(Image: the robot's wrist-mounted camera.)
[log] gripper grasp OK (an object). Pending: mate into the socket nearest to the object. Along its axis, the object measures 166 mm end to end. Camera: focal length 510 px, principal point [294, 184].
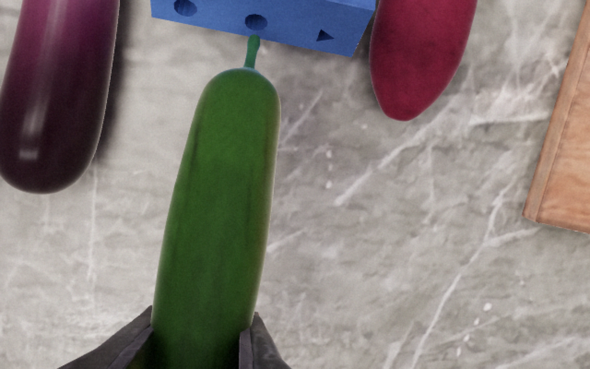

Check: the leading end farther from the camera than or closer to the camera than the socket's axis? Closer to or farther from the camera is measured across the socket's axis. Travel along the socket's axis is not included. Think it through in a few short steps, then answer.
Leading end at [254, 39], socket at [255, 22]
Gap along the axis ≈ 3.7 mm
Pushed straight in, it lands at [255, 31]
Its miss has a component of 8.7 px farther from the camera
Scale that way ≈ 1.76 px/mm
Offset = 8.7 / 1.76 = 4.9 mm
Answer: Farther
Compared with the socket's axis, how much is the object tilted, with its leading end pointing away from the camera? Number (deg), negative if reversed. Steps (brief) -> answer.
If it were straight, the object would be seen about 52° from end-on
It's seen about 36° from end-on
Its rear end leans 52 - 36 = 16° closer to the camera, so its leading end points farther from the camera
Answer: 16
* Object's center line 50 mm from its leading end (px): [237, 134]
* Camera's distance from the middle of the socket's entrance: 20.0 cm
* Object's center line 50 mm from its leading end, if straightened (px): [236, 157]
